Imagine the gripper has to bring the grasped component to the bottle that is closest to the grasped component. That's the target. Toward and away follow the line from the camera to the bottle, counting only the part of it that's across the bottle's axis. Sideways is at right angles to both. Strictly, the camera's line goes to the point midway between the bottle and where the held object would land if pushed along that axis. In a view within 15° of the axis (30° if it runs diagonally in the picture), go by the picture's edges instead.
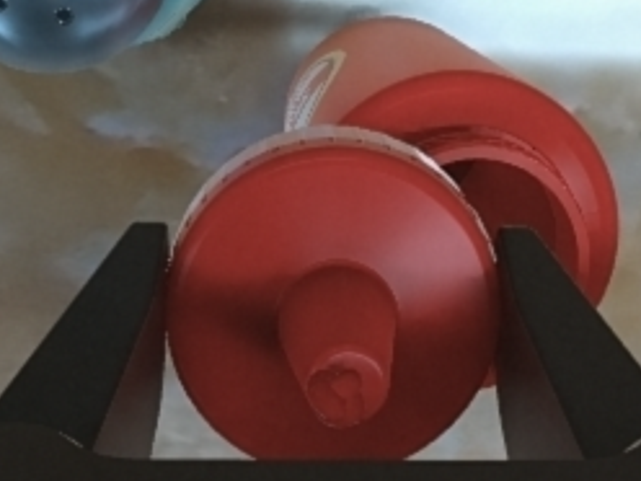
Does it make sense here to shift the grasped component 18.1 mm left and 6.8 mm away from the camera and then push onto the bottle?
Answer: Not yet. That move goes the wrong way. Move the grasped component 18.1 mm right and 6.8 mm away from the camera. Then slide it straight on.

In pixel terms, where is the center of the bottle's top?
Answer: [475, 261]

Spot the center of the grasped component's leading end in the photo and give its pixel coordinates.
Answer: [328, 279]

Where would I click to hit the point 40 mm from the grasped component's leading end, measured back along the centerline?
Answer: [349, 398]

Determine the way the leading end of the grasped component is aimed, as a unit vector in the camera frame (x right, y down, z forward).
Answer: [-0.08, -0.08, 0.99]

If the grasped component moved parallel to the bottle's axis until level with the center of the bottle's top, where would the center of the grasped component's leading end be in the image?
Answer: [326, 264]

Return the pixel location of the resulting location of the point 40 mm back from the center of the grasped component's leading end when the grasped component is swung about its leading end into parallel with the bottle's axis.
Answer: [347, 396]

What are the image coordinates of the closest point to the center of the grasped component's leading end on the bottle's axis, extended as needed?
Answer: [484, 276]
